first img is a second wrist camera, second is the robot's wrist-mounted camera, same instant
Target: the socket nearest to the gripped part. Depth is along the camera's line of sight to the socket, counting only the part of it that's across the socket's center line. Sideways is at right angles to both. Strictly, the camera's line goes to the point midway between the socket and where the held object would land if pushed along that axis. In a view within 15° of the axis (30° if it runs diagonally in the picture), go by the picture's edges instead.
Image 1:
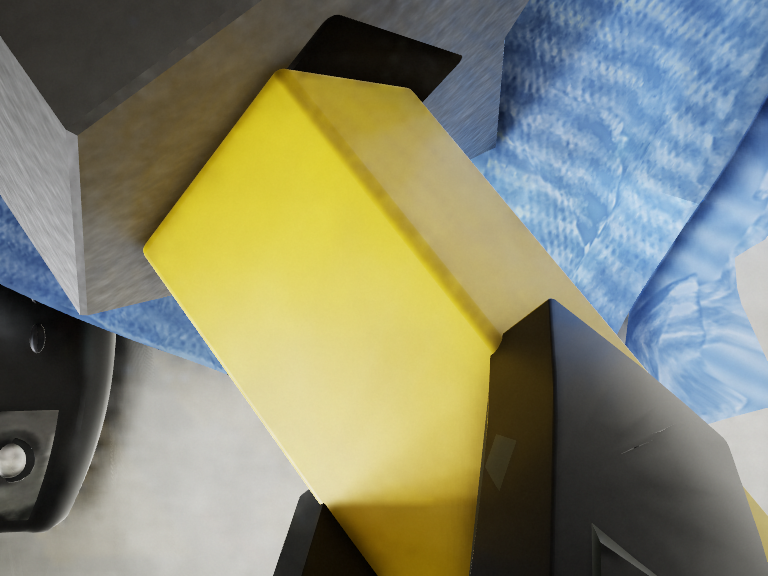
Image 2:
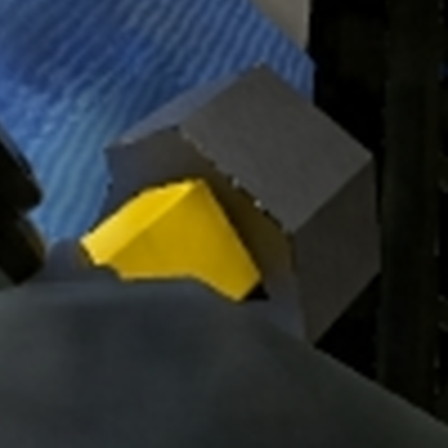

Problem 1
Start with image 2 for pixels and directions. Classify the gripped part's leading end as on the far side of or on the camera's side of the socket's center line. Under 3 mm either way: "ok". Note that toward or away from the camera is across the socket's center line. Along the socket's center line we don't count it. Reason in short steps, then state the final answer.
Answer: Image 2: leading end at (201, 232), socket at (197, 244)
Image 1: leading end at (281, 161), socket at (319, 142)
Let g be the gap along the axis, d the offset away from image 2's camera, and s the offset downward in image 2
s ≈ -1.6 mm
In image 2 it looks -2.6 mm out along the axis: 0.87 g + 0.49 d = -2.6
In image 1 it looks -4.9 mm across the axis (right is positive): 0.68 d + 0.73 s = -4.9
Solving: g = 0.1 mm, d = -5.5 mm
So: Camera's side
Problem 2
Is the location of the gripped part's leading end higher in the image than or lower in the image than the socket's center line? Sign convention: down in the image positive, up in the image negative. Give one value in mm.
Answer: -1.6
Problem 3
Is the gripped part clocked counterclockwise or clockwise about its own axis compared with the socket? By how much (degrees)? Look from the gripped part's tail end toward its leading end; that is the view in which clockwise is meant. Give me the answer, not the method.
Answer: Counterclockwise, 1 degree
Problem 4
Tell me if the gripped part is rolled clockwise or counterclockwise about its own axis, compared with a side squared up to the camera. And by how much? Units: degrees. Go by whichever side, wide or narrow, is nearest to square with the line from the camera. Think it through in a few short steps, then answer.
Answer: Across its leading end, its midline runs from (172, 183) to (229, 280)
Square to the camera, that would run from (164, 188) to (238, 277)
So it's rolled about 17° clockwise
So: Clockwise, 17 degrees
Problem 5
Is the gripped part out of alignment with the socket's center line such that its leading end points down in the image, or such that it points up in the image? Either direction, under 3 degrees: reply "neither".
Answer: neither
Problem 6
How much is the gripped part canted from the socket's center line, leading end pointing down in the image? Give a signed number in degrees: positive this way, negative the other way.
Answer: 0
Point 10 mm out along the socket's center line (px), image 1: (370, 206)
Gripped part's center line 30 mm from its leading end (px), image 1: (442, 370)
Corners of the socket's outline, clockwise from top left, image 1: (331, 12), (465, 56), (313, 219), (149, 242)
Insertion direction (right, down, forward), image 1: [-0.60, -0.78, 0.17]
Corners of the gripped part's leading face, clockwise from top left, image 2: (144, 190), (203, 176), (264, 278), (198, 281)
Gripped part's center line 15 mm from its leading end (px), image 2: (157, 269)
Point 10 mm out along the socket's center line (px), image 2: (168, 269)
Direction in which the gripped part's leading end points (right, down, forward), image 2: [0.69, -0.43, 0.59]
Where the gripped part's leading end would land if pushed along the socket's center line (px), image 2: (201, 231)
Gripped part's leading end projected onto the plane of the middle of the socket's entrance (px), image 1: (280, 161)
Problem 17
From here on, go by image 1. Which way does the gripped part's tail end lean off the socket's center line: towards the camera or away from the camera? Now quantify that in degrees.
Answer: 0 degrees
